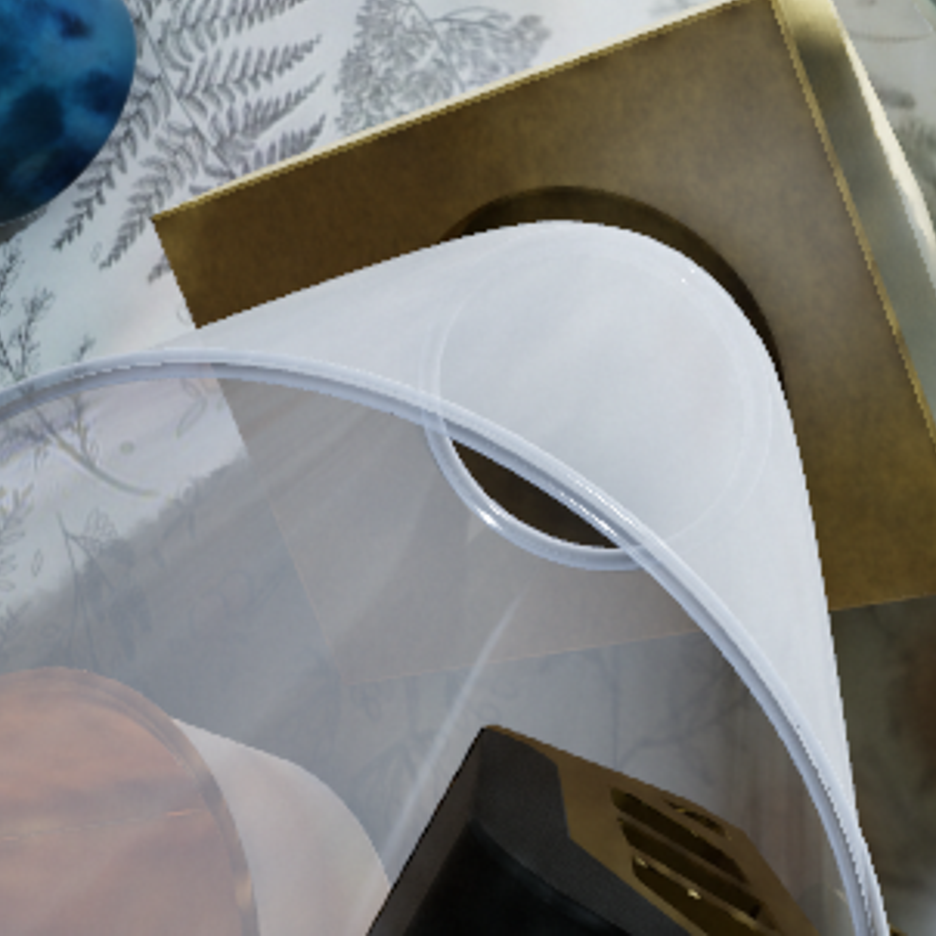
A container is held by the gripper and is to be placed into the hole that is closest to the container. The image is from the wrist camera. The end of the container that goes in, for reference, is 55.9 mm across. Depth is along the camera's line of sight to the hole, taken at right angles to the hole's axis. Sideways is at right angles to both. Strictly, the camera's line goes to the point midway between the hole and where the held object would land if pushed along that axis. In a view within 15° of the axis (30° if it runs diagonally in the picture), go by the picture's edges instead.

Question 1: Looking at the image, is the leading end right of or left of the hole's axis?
right
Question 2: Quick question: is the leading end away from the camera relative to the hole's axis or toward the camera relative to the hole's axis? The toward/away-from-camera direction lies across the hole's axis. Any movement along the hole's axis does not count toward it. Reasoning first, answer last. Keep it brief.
Leading end at (591, 397), hole at (582, 384)
Gap along the axis ≈ 8.5 mm
Pushed straight in, it lands at (610, 374)
Its miss has a component of 26.4 px toward the camera
Scale that way ≈ 6.09 px/mm
Offset = 26.4 / 6.09 = 4.3 mm
=> toward
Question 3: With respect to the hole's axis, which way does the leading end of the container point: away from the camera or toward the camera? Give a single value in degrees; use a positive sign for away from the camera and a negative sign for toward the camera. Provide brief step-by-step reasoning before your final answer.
Leading end at (591, 397)
50 mm back along its center line: (478, 584)
If it were straight, that would be at (429, 591)
The difference has a component of 36.8 px toward the camera
At about 7.81 px/mm, that's 36.8 / 7.81 = 4.7 mm
Its back end leans asin(4.7 / 50) = 5° that way, so its leading end points away from the camera
=> +5
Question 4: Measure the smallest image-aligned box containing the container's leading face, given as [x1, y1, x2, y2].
[420, 221, 774, 565]
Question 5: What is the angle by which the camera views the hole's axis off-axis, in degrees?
31
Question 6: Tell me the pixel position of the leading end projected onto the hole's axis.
(561, 408)
